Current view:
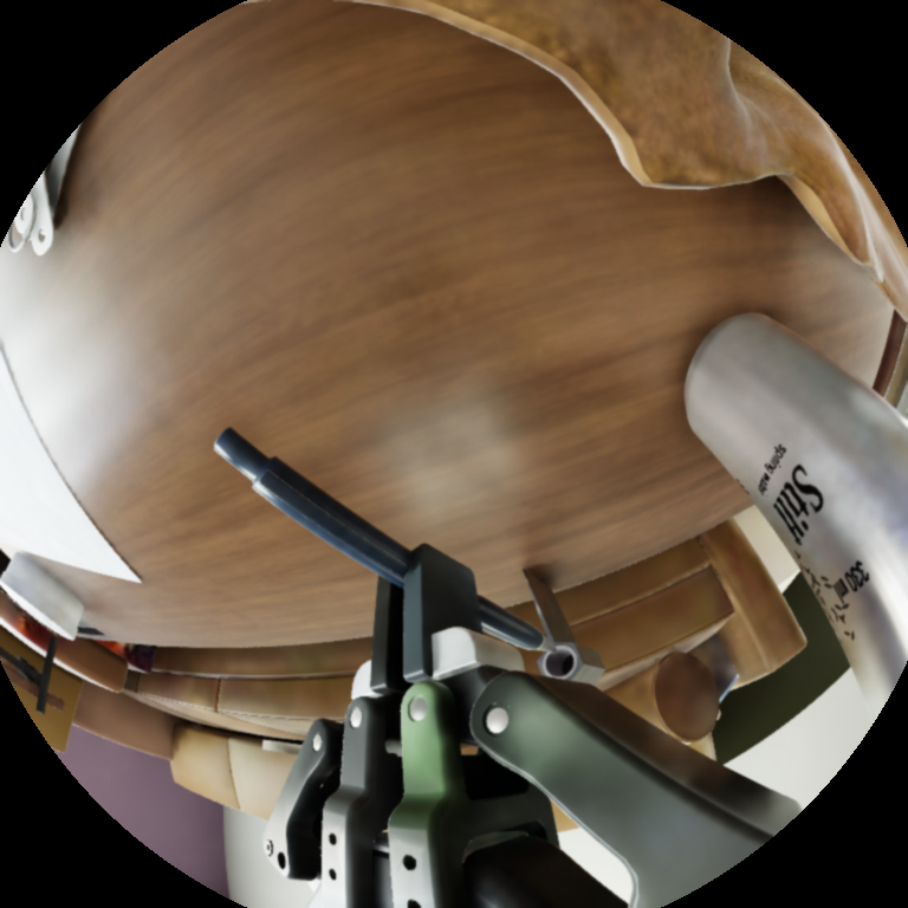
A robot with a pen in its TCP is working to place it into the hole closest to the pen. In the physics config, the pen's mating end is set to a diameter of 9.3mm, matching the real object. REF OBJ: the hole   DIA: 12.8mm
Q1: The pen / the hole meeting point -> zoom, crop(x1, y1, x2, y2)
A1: crop(490, 570, 610, 690)
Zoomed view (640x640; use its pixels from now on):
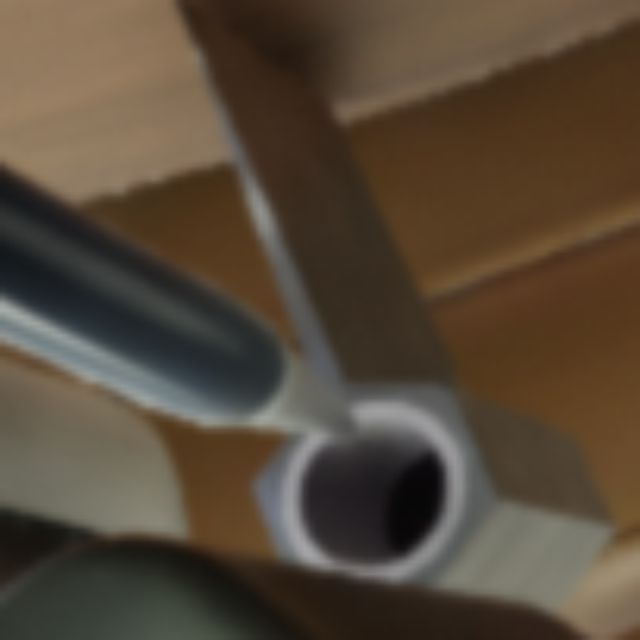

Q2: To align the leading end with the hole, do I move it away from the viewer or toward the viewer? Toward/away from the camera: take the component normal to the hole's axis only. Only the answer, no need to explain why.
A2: Toward

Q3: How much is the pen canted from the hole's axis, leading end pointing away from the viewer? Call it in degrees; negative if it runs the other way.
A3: -11

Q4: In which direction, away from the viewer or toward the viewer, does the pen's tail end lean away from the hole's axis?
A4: Away
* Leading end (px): (352, 425)
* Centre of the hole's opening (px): (371, 493)
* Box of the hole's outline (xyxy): [298, 417, 447, 568]
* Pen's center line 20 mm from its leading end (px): (213, 361)
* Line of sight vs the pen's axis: 34 deg
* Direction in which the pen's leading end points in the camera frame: [0.69, 0.61, 0.40]
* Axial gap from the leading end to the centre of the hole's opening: 6.0 mm
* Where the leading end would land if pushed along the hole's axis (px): (378, 434)
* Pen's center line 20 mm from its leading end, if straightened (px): (249, 390)
